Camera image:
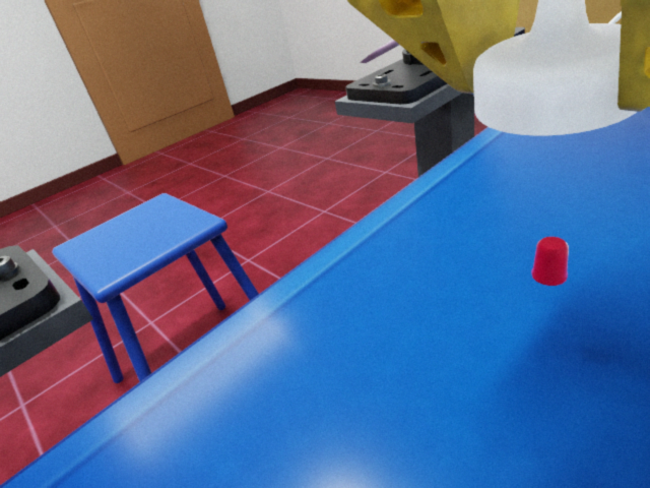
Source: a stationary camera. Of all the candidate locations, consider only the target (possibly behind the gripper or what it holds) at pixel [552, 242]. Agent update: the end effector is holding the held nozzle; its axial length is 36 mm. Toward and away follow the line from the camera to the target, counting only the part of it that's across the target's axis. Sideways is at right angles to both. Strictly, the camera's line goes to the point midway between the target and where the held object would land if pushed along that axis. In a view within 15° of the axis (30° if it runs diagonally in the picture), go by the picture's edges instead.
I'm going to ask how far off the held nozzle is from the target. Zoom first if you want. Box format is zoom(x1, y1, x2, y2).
zoom(280, 0, 650, 370)
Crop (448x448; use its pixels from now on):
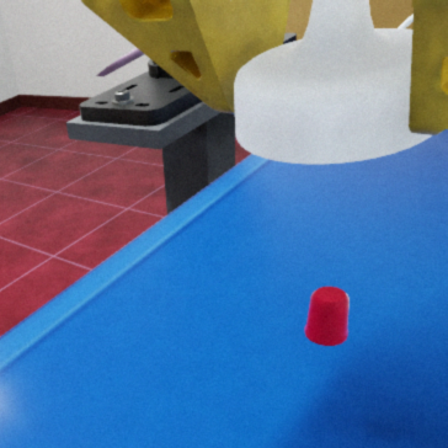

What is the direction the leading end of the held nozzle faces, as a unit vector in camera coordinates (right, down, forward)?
[0.24, 0.79, 0.57]

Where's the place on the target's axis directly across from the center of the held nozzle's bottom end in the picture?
(349, 126)

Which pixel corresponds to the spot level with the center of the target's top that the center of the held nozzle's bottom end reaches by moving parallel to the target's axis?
(316, 288)

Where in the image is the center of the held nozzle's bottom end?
(331, 124)

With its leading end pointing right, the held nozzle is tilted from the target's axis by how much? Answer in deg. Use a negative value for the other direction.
1.6

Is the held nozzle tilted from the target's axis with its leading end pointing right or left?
right

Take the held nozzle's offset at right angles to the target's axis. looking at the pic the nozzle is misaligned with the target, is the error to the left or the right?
to the left

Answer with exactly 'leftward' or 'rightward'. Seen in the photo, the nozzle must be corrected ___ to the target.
rightward

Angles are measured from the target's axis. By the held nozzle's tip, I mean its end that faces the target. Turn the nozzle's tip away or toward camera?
toward

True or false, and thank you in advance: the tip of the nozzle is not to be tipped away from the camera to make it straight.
True

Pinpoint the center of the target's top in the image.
(330, 294)

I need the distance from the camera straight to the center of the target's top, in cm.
12.4 cm
